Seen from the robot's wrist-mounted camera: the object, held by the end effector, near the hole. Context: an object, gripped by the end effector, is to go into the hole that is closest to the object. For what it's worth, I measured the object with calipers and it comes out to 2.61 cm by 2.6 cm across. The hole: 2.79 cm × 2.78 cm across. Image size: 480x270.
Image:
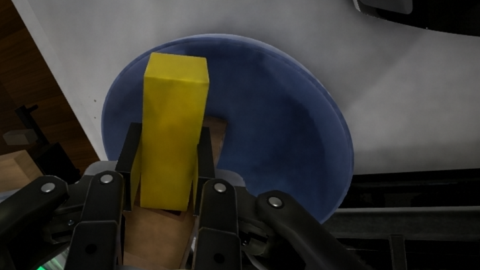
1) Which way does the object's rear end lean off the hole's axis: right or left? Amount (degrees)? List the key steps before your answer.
Leading end at [165, 191]
50 mm back along its center line: [172, 123]
If it were straight, that would be at [172, 121]
The difference has a component of 0.2 px left
At about 2.02 px/mm, that's 0.2 / 2.02 = 0.1 mm
Its rear end leans asin(0.1 / 50) = 0° that way
Answer: 0°
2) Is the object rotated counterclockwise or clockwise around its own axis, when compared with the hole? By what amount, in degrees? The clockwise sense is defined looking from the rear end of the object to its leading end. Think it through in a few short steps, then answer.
Across its leading end, its midline runs from [143, 189] to [186, 193]
Matched to the hole, that would run from [145, 184] to [185, 198]
So it's rolled about 17° counterclockwise
Answer: 17° counterclockwise
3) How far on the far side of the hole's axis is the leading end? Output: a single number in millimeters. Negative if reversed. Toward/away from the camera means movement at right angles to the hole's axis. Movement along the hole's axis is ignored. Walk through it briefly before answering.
Leading end at [165, 191], hole at [164, 190]
Gap along the axis ≈ 1.5 mm
Pushed straight in, it lands at [164, 193]
Its miss has a component of 2.5 px towards the camera
Scale that way ≈ 1.29 px/mm
Offset = 2.5 / 1.29 = 1.9 mm
Answer: -1.9
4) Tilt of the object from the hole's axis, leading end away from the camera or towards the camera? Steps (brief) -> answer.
If it were straight, the object would be seen about 42° from end-on
It's seen about 40° from end-on
Its rear end leans 42 - 40 = 2° towards the camera, so its leading end points away from the camera
Answer: away
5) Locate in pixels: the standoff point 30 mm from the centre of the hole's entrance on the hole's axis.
[168, 152]
